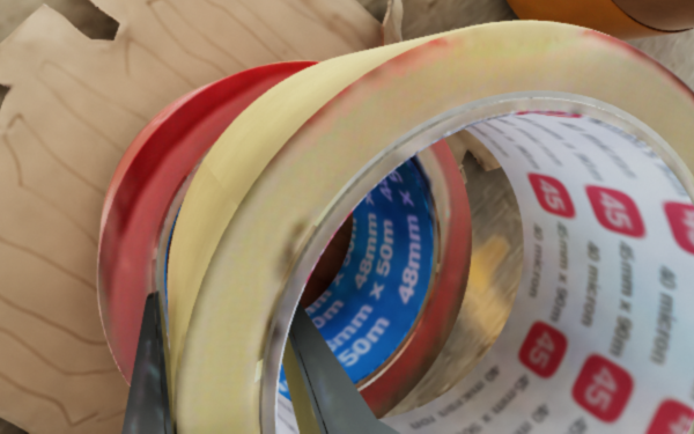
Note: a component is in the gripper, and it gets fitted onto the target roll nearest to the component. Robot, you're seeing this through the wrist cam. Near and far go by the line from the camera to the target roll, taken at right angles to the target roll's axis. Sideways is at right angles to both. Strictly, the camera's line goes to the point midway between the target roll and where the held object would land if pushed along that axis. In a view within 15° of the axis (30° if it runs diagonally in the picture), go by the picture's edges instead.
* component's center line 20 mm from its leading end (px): x=433, y=301

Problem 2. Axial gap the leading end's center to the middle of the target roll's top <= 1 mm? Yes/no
no
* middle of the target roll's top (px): x=312, y=262
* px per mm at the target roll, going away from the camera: 3.5
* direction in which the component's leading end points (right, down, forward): [-0.28, -0.11, 0.95]
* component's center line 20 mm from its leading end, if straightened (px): x=441, y=295

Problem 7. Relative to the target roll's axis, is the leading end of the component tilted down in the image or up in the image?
up

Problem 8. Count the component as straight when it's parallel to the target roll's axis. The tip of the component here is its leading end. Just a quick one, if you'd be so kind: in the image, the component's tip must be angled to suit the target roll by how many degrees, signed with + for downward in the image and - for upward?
+5.1°
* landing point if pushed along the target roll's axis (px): x=358, y=252
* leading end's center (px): x=388, y=268

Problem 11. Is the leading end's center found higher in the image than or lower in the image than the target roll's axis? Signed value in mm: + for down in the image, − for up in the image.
-8.1

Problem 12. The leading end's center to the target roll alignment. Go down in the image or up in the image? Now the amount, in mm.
down, 8.1 mm
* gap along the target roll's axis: 15.2 mm

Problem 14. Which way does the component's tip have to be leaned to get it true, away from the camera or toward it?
Toward

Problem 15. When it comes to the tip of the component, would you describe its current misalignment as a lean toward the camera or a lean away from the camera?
Away

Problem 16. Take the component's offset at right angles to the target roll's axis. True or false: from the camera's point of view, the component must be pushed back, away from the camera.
False
